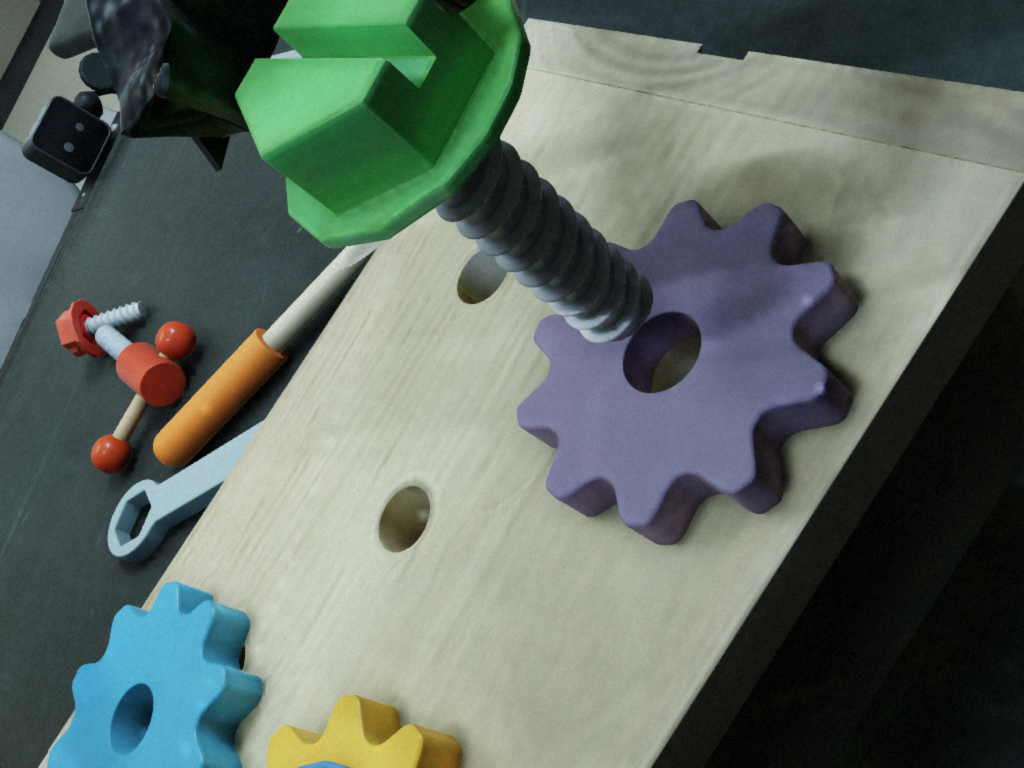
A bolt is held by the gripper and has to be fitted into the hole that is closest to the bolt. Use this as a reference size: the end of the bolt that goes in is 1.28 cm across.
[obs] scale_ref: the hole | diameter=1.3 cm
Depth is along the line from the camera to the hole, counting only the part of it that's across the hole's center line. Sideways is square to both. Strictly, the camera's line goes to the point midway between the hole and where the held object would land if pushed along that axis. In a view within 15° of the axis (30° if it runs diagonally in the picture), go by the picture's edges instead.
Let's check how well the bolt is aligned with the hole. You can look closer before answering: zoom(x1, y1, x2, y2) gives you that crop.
zoom(320, 70, 750, 500)
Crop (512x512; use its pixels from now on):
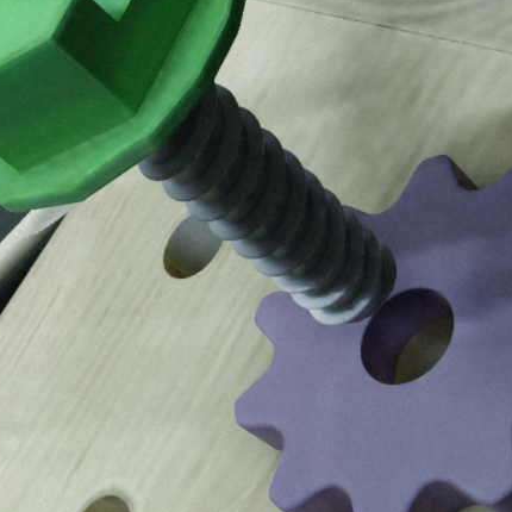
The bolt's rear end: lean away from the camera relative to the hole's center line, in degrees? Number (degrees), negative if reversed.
-2
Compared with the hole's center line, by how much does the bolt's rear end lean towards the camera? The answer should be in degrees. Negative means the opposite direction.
2
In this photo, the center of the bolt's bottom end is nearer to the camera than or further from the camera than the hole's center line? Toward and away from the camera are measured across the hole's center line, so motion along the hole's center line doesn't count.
Further
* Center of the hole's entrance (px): (405, 335)
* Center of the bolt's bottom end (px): (357, 282)
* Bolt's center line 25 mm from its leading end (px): (237, 172)
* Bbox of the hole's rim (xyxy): [360, 288, 453, 383]
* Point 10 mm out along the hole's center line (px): (362, 298)
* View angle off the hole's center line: 43°
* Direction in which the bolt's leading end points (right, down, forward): [0.58, 0.41, 0.70]
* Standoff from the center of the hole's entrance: 10.9 mm
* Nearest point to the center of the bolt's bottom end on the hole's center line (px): (358, 295)
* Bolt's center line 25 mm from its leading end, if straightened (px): (229, 172)
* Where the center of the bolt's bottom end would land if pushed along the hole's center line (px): (405, 323)
